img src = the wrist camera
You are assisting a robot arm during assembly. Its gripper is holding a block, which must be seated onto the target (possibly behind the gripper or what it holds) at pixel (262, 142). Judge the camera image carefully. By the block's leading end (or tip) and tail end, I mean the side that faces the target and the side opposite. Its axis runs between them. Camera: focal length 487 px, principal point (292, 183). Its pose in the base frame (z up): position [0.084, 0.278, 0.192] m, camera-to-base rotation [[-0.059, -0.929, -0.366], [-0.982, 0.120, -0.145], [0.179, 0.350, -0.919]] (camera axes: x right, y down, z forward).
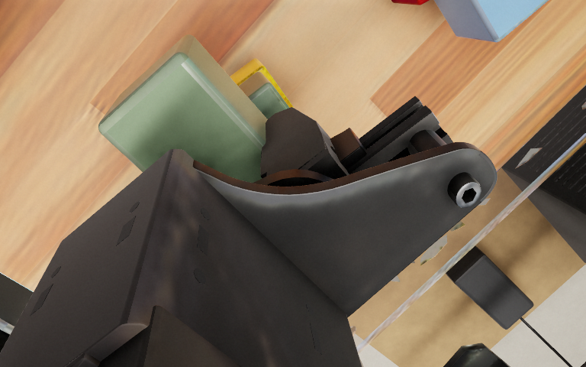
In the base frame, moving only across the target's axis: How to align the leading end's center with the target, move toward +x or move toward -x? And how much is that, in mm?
5.7 mm +x
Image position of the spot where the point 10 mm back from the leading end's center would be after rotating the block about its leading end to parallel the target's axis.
(254, 178)
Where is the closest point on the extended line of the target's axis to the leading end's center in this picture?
(265, 149)
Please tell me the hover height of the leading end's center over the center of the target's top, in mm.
8.1
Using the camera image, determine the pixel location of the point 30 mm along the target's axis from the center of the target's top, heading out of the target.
(275, 171)
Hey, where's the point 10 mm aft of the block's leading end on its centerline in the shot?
(251, 181)
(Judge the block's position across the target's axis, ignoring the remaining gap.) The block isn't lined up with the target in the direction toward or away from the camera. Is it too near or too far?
Too far
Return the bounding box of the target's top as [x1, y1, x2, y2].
[199, 80, 322, 199]
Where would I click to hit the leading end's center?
(251, 167)
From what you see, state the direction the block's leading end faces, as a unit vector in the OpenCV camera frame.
[-0.09, -0.44, 0.89]
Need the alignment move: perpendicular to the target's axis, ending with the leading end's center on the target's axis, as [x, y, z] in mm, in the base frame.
[5.7, -5.3, 0.0]
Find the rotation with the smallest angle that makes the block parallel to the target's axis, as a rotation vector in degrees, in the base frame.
[5, 5, 0]
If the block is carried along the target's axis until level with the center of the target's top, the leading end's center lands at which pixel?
(248, 160)
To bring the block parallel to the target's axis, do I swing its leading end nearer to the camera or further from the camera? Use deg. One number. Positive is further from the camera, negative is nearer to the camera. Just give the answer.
+3.8
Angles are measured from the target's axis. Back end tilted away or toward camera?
away
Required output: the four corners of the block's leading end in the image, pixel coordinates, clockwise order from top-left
(116, 97), (190, 30), (363, 226), (297, 273)
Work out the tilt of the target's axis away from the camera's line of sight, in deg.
17.3
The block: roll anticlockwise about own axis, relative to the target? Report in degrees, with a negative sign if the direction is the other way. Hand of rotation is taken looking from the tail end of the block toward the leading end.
-0.4
